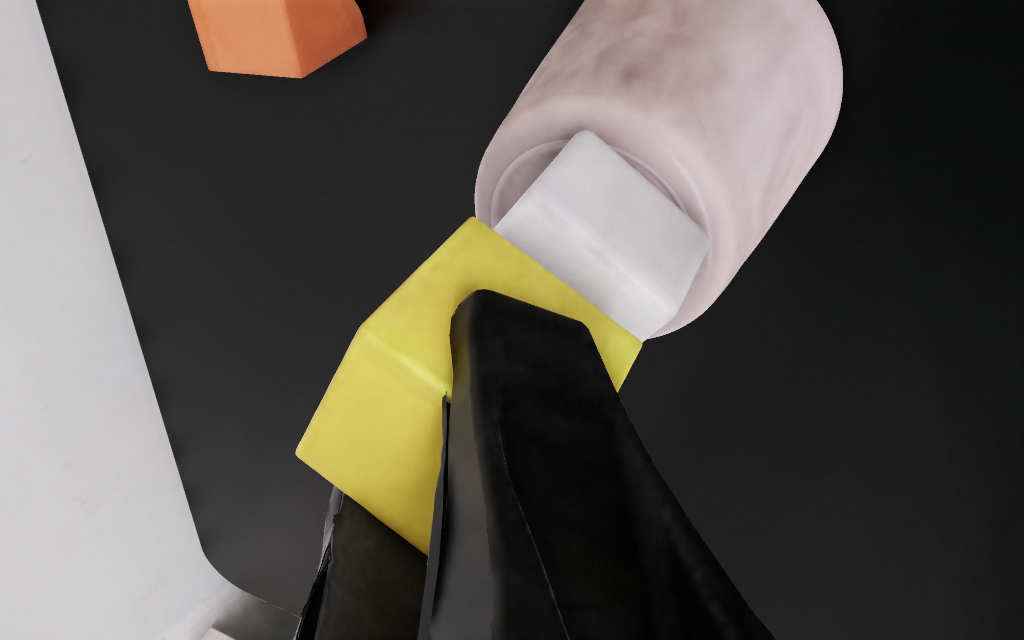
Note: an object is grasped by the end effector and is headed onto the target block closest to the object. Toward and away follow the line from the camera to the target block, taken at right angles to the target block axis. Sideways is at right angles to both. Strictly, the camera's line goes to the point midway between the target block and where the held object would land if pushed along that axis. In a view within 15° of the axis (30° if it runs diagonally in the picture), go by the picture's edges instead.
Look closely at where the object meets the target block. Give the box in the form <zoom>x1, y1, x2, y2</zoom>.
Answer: <zoom>300, 90, 840, 630</zoom>
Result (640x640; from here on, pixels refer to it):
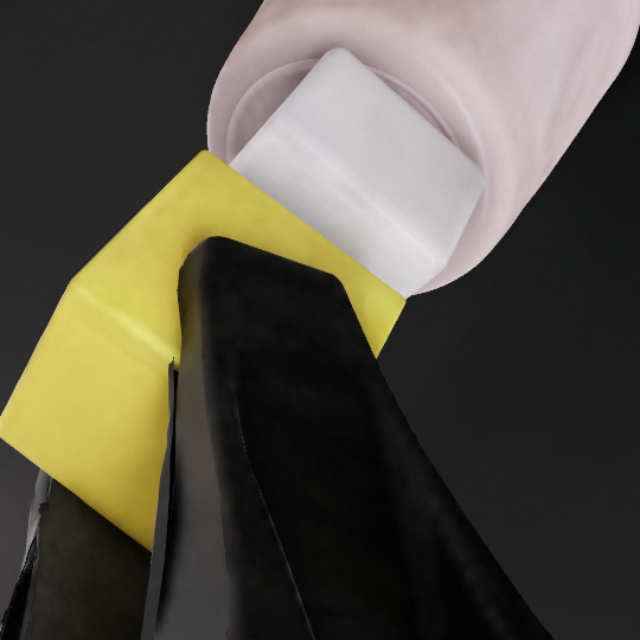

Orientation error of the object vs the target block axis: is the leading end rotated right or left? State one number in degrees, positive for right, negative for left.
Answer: 1

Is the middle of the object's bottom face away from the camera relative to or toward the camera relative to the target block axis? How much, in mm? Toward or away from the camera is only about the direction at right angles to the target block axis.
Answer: 4 mm away

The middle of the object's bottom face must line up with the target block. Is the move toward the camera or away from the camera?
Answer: toward

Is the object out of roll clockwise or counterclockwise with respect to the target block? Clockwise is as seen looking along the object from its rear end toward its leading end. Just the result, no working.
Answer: counterclockwise

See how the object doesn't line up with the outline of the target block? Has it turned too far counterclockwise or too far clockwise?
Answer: counterclockwise

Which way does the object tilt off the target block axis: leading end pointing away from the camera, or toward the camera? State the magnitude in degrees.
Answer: 2° away

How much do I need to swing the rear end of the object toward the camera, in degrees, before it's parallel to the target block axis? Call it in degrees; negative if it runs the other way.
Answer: -2
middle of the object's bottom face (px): (255, 295)
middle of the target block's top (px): (296, 256)
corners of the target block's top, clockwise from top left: (273, 119), (445, 268), (316, 372), (166, 245)
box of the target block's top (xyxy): [166, 119, 445, 372]
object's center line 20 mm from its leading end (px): (192, 379)
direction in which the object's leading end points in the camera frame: [0.41, -0.53, 0.74]

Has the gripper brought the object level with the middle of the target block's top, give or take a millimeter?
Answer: no
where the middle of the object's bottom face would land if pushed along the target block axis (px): (276, 265)
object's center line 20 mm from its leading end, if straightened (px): (193, 383)
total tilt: 2°
